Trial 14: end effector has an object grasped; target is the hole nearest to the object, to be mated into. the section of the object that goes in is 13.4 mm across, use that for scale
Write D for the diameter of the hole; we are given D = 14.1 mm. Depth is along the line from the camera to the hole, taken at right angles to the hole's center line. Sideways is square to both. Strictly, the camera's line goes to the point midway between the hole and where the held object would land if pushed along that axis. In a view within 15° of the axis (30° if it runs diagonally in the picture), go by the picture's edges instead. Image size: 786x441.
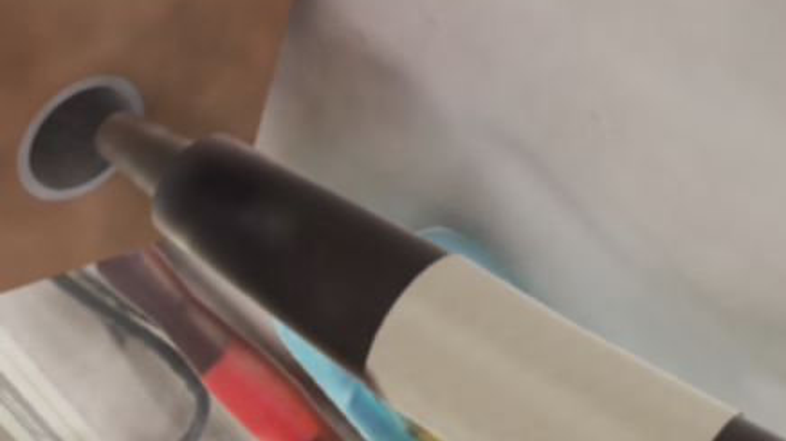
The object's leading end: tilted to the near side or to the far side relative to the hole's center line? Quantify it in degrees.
1° to the near side
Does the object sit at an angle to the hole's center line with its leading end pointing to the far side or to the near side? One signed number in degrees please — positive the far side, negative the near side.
-1
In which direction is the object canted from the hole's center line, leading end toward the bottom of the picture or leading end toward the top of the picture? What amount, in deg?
3° down
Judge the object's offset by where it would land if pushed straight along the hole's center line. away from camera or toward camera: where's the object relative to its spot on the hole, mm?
toward camera, 2.2 mm
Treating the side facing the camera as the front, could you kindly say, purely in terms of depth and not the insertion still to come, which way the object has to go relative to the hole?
Toward the back
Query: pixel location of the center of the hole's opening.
x=83, y=138
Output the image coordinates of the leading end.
x=116, y=133
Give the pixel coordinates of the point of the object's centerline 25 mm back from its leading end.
x=278, y=235
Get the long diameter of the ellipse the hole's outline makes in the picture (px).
124
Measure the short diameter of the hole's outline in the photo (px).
80
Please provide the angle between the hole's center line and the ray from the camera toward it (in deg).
51
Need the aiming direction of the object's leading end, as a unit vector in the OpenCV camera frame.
[-0.84, -0.46, 0.27]
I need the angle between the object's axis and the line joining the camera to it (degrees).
53
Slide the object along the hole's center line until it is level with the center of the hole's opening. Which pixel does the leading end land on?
x=88, y=113
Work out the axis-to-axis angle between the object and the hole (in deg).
3
